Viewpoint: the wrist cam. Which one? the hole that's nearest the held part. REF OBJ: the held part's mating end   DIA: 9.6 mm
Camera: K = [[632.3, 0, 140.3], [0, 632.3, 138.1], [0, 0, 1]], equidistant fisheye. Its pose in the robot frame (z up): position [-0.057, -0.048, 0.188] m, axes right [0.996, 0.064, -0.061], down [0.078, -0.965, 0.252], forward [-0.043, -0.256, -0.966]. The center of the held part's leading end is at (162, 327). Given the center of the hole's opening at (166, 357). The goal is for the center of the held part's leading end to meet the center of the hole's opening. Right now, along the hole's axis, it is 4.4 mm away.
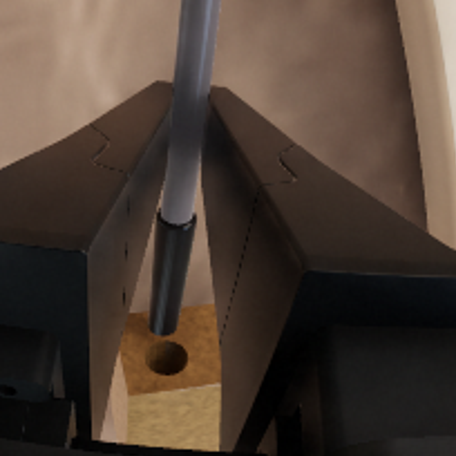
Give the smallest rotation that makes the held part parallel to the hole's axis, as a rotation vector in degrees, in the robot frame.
[-2, 0, 1]
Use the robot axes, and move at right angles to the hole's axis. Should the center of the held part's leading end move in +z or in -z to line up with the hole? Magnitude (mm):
+z, 7 mm
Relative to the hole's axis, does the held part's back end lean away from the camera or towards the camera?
towards
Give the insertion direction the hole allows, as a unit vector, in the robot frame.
[0.00, -0.94, -0.33]
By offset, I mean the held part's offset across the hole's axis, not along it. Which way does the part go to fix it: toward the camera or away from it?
Toward the camera, 7 mm.
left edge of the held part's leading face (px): (147, 326)
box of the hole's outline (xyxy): [144, 340, 188, 375]
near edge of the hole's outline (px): (164, 375)
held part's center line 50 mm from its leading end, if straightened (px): (176, 187)
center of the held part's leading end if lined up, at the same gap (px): (167, 348)
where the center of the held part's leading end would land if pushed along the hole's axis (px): (161, 337)
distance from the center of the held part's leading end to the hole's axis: 7 mm
